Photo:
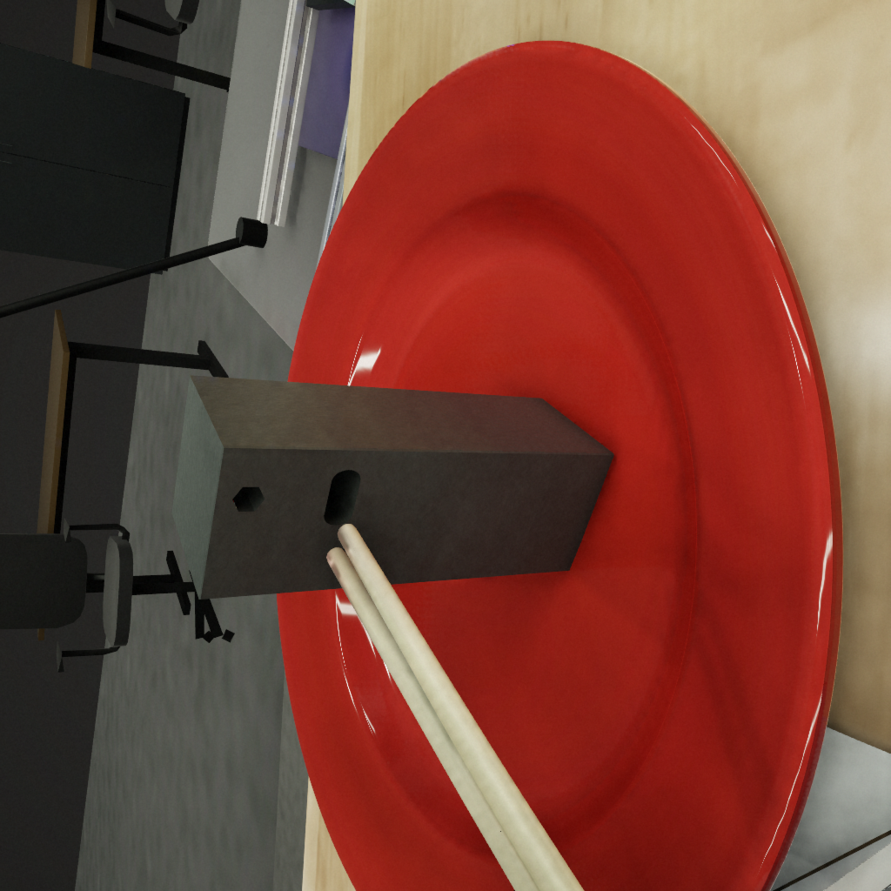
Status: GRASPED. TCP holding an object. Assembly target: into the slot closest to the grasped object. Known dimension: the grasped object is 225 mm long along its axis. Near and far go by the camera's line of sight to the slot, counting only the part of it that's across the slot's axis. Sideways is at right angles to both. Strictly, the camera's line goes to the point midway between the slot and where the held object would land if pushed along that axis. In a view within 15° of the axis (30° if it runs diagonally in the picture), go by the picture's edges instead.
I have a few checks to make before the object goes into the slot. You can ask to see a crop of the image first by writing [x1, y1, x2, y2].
[220, 400, 530, 710]
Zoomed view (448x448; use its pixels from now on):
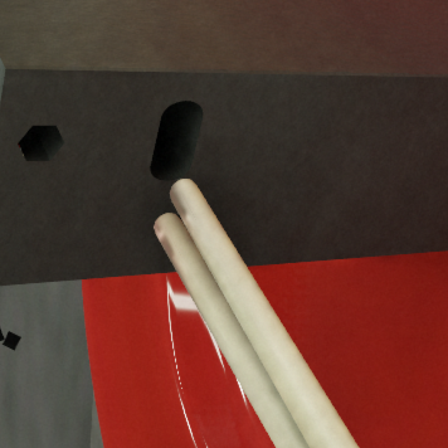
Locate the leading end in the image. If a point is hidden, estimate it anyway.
[171, 201]
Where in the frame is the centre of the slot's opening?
[176, 141]
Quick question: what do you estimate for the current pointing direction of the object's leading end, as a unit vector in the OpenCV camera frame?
[-0.52, -0.68, 0.51]
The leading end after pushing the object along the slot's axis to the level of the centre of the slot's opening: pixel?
[144, 157]
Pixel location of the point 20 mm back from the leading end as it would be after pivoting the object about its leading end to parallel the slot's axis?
[227, 295]
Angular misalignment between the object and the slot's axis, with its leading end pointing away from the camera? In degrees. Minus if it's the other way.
-20
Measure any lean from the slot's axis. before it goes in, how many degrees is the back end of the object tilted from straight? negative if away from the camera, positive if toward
-20°
